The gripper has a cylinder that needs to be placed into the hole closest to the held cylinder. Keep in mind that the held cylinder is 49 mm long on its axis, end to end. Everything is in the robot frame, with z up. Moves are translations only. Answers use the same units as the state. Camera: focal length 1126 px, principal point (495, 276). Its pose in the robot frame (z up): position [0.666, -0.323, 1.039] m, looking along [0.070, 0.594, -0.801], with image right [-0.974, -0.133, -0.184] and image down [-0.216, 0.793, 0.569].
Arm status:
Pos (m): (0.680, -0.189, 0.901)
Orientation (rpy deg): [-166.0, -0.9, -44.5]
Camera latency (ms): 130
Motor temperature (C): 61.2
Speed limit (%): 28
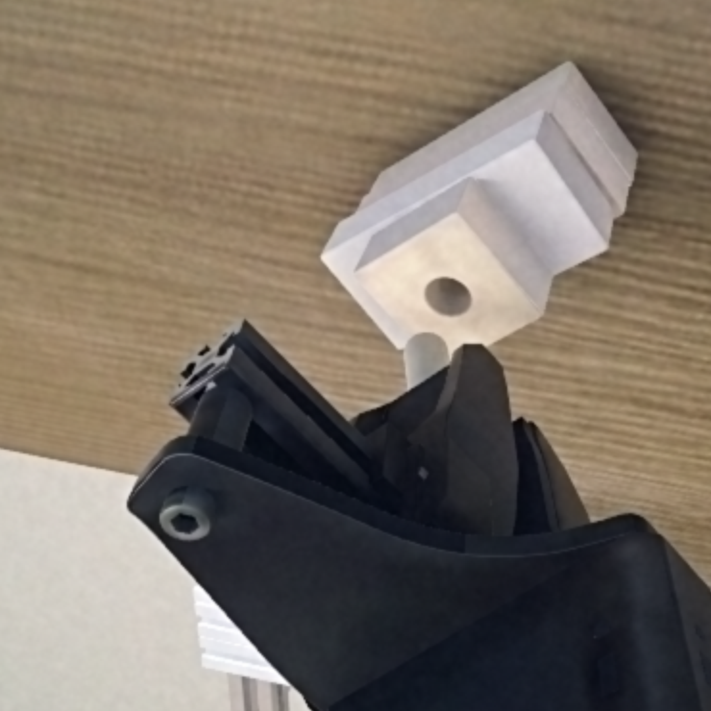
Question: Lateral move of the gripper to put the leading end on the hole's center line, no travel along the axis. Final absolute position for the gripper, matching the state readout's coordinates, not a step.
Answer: (0.679, -0.191, 0.901)

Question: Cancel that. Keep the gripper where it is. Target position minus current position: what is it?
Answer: (0.000, 0.000, 0.000)
